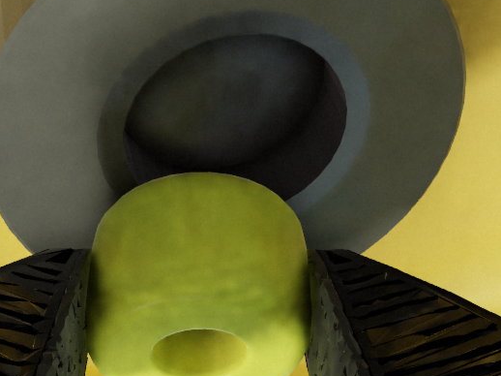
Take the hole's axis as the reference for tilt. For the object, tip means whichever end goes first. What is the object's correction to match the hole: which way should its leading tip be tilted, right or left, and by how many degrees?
Left, 12.9 degrees
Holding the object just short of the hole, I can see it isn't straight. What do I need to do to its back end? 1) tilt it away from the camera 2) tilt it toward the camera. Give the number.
2
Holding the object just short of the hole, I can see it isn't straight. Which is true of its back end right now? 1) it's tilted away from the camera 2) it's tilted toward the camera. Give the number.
1
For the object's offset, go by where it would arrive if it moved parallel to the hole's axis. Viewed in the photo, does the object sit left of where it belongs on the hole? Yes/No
Yes
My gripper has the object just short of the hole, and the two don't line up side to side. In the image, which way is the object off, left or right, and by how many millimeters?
Left, 8.7 mm
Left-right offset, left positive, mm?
8.7 mm
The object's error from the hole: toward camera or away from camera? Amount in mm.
Away from camera, 9.8 mm.
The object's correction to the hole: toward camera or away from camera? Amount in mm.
Toward camera, 9.8 mm.
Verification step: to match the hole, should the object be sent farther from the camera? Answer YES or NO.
NO
